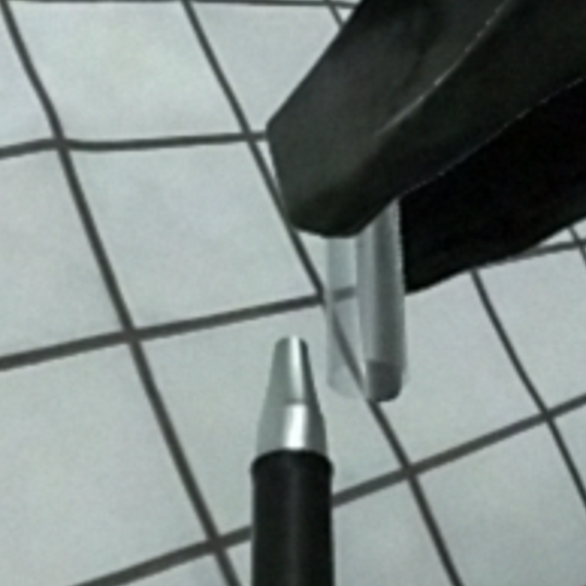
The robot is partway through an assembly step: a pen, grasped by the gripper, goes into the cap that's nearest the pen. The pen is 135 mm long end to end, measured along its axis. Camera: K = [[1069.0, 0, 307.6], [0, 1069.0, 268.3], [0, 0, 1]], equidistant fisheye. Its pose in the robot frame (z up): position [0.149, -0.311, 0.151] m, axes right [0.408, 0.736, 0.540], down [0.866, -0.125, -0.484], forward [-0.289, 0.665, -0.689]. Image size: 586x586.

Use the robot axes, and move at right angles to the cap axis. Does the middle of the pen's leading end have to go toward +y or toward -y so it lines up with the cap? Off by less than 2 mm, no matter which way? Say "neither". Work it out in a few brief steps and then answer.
Move to the right ≈ 8.7 mm, along [0.39, 0.73, 0.57]
Move away from the viewer ≈ 9.7 mm, along [0.27, 0.49, -0.82]
y: 8.7 × 0.73 + 9.7 × 0.49 = 11.1 mm
Answer: +y
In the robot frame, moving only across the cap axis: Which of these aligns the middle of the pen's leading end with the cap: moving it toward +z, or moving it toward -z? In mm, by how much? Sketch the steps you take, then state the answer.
Move to the right ≈ 8.7 mm, along [0.39, 0.73, 0.57]
Move away from the viewer ≈ 9.7 mm, along [0.27, 0.49, -0.82]
z: 8.7 × 0.57 + 9.7 × -0.82 = -3.0 mm
Answer: -z, 3.0 mm
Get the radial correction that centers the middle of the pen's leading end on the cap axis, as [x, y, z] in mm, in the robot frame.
[6.1, 11.1, -3.1]
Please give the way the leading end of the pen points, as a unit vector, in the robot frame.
[-0.86, 0.50, -0.06]
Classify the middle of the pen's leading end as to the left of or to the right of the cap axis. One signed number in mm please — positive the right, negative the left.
-8.7
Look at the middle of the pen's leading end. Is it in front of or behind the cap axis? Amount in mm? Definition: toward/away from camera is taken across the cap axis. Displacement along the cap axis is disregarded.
In front, 9.7 mm
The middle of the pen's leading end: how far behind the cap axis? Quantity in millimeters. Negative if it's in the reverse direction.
-9.7
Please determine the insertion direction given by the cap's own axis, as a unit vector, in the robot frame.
[-0.88, 0.48, -0.01]
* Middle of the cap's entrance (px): [368, 380]
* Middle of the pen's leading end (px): [290, 343]
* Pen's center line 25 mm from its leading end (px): [292, 553]
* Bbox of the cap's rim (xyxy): [330, 361, 406, 398]
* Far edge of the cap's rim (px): [367, 398]
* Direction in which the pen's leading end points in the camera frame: [-0.02, -0.78, 0.62]
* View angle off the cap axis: 61°
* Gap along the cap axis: 0.4 mm
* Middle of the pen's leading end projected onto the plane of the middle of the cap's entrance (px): [290, 340]
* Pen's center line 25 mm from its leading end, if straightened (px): [291, 559]
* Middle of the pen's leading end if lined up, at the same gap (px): [368, 384]
